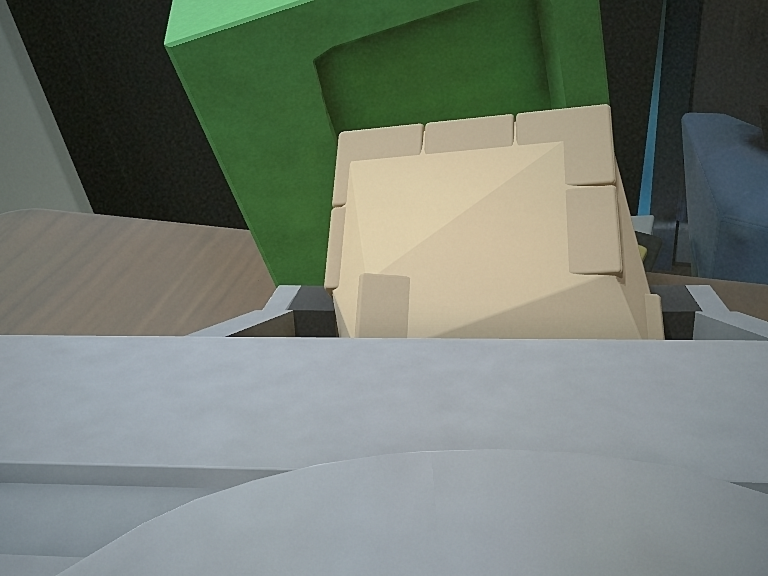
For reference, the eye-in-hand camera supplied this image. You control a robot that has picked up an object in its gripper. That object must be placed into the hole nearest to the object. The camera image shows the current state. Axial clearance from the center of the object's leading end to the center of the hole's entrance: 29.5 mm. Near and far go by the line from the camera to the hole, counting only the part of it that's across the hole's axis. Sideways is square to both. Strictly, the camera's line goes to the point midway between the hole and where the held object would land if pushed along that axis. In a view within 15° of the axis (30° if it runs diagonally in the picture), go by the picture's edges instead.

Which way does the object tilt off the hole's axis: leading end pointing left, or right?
right
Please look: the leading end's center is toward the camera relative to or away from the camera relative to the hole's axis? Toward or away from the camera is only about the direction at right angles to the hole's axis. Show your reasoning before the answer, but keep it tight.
Leading end at (486, 189), hole at (452, 126)
Gap along the axis ≈ 29.5 mm
Pushed straight in, it lands at (459, 131)
Its miss has a component of 7.3 px away from the camera
Scale that way ≈ 3.42 px/mm
Offset = 7.3 / 3.42 = 2.1 mm
=> away
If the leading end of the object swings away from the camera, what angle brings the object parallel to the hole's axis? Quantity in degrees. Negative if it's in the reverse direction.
+21
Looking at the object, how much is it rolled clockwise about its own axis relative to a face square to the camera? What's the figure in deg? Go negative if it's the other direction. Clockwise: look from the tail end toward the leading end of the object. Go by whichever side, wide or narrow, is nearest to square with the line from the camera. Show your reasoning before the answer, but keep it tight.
Across its leading end, its midline runs from (371, 198) to (610, 178)
Square to the camera, that would run from (368, 190) to (609, 187)
So it's rolled about 8° counterclockwise
=> -8
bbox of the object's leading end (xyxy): [338, 102, 610, 251]
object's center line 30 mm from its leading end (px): (486, 309)
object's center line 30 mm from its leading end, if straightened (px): (523, 264)
